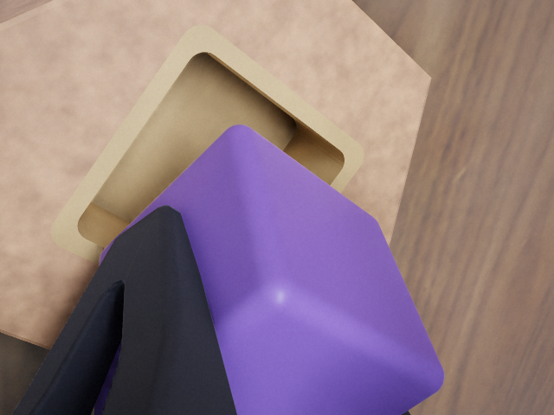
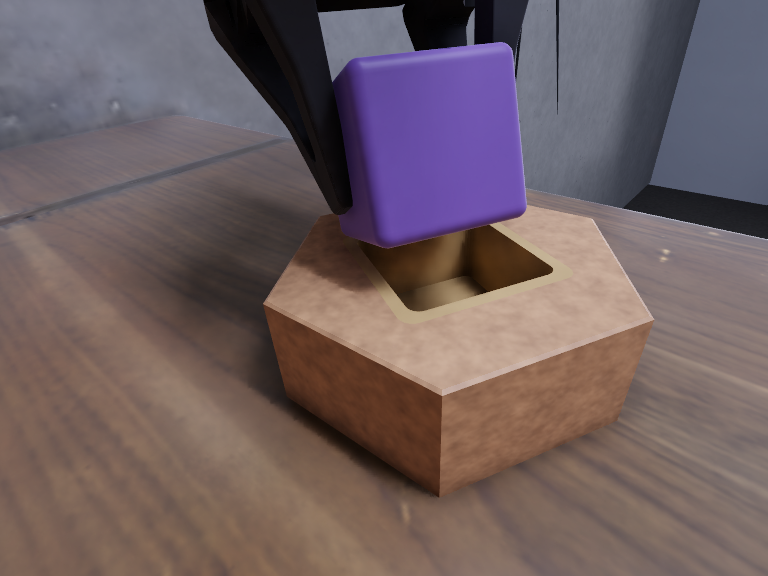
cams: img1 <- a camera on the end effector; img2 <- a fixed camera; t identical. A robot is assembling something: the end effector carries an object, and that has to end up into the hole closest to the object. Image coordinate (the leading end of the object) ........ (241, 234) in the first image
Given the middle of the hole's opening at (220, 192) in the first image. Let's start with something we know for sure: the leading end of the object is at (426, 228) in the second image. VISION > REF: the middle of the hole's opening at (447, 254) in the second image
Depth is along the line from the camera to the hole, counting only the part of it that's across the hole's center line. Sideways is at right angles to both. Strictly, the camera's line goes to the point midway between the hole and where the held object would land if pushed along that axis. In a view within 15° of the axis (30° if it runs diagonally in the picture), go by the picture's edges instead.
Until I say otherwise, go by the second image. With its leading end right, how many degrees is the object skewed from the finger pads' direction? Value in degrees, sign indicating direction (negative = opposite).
0

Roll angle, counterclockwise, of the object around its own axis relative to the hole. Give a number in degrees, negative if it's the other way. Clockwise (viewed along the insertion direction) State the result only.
-1

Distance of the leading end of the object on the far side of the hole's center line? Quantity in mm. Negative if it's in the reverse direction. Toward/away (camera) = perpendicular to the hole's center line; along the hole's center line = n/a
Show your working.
The second image: leading end at (426, 228), hole at (447, 254)
The first image: leading end at (241, 234), hole at (220, 192)
Let g be the gap along the axis, d the offset away from the second image's camera, and s the offset to the right in the second image
s ≈ -6.3 mm
In the second image it looks 7.5 mm out along the axis: 0.87 g + 0.49 d + 0.01 s = 7.5
In the first image it looks -2.4 mm across the axis (right is positive): -0.98 d + 0.22 s = -2.4
Solving: g = 8.1 mm, d = 1.0 mm
Final answer: 1.0

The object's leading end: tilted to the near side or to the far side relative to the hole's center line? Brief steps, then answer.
If it were straight, the object would be seen about 64° from end-on
It's seen about 82° from end-on
Its tail end leans 82 - 64 = 18° to the far side, so its leading end points to the near side
Final answer: near side

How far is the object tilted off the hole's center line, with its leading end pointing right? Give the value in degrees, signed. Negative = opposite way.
9

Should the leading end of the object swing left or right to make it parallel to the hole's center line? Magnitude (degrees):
9° left

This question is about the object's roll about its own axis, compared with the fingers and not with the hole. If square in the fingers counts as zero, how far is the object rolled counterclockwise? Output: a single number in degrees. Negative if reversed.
1
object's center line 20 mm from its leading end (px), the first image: (256, 309)
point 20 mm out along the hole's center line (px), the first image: (256, 234)
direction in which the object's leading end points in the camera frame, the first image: [-0.18, -0.65, 0.74]
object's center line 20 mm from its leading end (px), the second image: (415, 156)
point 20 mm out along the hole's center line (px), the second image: (449, 189)
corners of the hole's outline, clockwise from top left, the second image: (354, 240), (472, 213), (558, 271), (411, 314)
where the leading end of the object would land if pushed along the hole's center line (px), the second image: (426, 252)
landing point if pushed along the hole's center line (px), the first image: (227, 217)

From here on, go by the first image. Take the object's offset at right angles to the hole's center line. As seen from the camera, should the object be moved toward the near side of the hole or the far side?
near

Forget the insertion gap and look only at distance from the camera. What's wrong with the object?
Too far from the camera.
